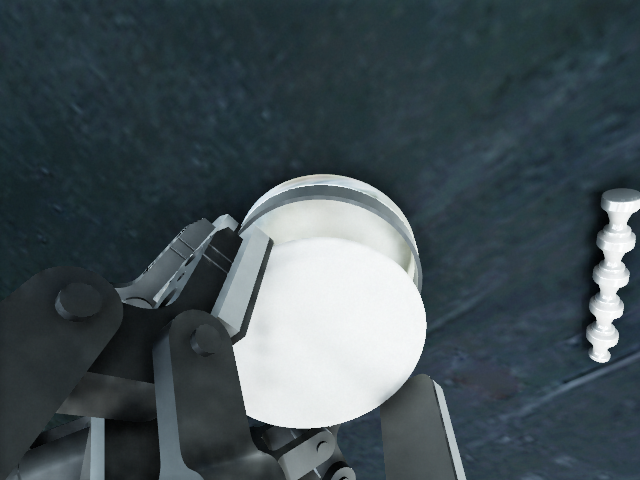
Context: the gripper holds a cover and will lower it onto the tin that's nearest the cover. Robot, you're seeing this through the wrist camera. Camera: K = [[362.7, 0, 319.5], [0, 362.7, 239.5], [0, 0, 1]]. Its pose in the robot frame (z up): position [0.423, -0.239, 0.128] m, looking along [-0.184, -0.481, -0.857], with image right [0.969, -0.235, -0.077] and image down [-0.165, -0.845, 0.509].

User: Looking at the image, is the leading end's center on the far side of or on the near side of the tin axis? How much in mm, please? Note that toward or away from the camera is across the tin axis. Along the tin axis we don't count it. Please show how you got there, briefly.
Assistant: Leading end at (315, 340), tin at (322, 285)
Gap along the axis ≈ 22.4 mm
Pushed straight on, it lands at (320, 296)
Its miss has a component of 10.9 px to the far side
Scale that way ≈ 2.08 px/mm
Offset = 10.9 / 2.08 = 5.2 mm
Answer: 5.2 mm to the far side
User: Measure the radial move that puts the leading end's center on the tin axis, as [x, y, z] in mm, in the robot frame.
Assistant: [1.8, 4.9, 0.0]
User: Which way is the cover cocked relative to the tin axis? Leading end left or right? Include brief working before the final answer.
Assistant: Leading end at (315, 340)
10 mm back along its center line: (319, 360)
If it were straight, that would be at (313, 364)
The difference has a component of 5.9 px right
At about 3.29 px/mm, that's 5.9 / 3.29 = 1.8 mm
Its rear end leans asin(1.8 / 10) = 10° that way, so its leading end points left
Answer: left
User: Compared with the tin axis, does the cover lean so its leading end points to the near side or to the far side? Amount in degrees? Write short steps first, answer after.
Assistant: Leading end at (315, 340)
10 mm back along its center line: (319, 360)
If it were straight, that would be at (313, 364)
The difference has a component of 3.7 px to the near side
At about 2.25 px/mm, that's 3.7 / 2.25 = 1.6 mm
Its rear end leans asin(1.6 / 10) = 9° that way, so its leading end points to the far side
Answer: 9° to the far side
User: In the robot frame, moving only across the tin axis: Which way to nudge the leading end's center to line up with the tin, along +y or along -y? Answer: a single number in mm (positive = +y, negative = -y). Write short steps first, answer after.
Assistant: Move right ≈ 0.2 mm, along [0.95, -0.32, 0.00]
Move to the far side ≈ -5.2 mm, along [-0.32, -0.95, 0.00]
y: 0.2 × -0.32 + -5.2 × -0.95 = 4.9 mm
Answer: 4.9
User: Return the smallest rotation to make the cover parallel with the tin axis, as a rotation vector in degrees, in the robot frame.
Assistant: [6, -13, 0]
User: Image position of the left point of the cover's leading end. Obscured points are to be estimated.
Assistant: (199, 339)
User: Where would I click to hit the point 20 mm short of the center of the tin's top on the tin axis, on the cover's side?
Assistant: (318, 323)
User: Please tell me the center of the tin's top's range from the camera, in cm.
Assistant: 13.7 cm
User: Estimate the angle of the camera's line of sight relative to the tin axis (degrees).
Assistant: 38
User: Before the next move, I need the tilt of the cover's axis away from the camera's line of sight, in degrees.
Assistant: 38
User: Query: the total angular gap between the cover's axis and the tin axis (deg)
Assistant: 14
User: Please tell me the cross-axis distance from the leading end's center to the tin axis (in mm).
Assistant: 5.2
